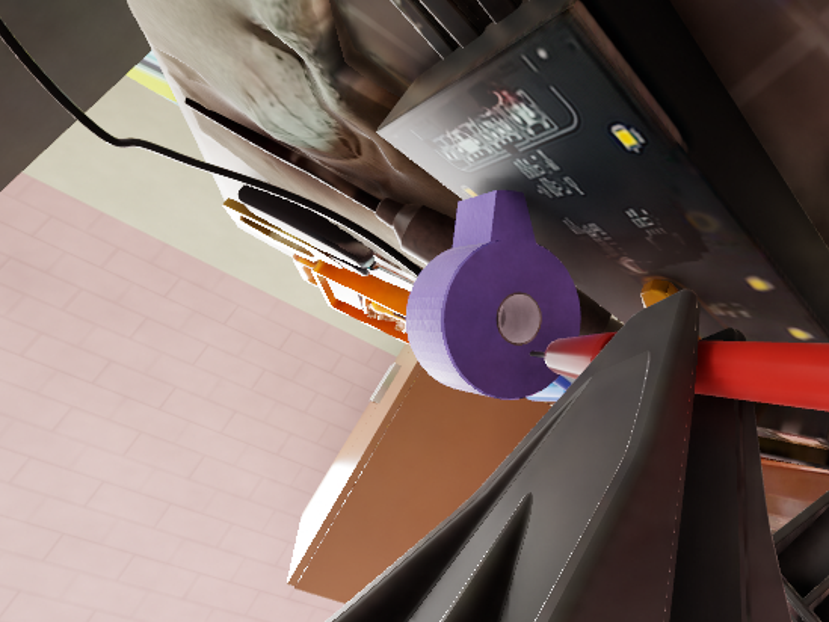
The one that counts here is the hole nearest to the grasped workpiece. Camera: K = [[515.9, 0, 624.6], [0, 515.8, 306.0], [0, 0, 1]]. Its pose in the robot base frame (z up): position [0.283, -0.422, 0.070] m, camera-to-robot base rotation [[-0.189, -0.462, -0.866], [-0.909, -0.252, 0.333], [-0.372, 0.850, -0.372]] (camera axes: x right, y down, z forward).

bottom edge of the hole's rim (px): [517, 343]
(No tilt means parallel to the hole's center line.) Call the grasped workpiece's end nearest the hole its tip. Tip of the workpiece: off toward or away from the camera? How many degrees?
Away, 8°
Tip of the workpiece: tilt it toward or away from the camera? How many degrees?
Toward, 8°
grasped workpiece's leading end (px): [529, 353]
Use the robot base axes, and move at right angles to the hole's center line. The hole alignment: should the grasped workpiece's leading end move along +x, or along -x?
+x
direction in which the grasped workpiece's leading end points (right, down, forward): [-0.60, 0.04, 0.80]
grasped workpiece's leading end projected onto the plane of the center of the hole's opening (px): [525, 353]
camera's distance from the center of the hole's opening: 12.2 cm
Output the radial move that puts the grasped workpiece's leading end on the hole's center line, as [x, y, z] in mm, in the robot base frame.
[4.9, 2.6, -6.1]
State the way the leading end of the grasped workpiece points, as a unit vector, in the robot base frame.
[-0.60, 0.80, -0.04]
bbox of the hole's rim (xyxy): [498, 294, 539, 343]
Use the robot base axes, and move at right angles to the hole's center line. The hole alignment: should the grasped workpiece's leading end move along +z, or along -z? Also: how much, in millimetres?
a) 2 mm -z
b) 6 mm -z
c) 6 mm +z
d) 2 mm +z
b
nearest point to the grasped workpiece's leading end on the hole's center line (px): [524, 318]
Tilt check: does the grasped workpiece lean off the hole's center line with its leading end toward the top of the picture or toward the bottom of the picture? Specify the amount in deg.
down, 1°
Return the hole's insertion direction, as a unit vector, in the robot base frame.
[-0.48, 0.88, 0.00]
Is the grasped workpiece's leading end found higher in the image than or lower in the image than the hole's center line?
lower
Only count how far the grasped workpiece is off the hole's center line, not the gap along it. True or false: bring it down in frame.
False
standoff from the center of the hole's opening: 2 mm
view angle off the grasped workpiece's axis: 26°
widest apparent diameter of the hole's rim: 49 px
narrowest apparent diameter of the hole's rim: 42 px
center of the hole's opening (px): [519, 318]
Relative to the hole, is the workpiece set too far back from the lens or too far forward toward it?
Too far back from the lens, 2 mm.
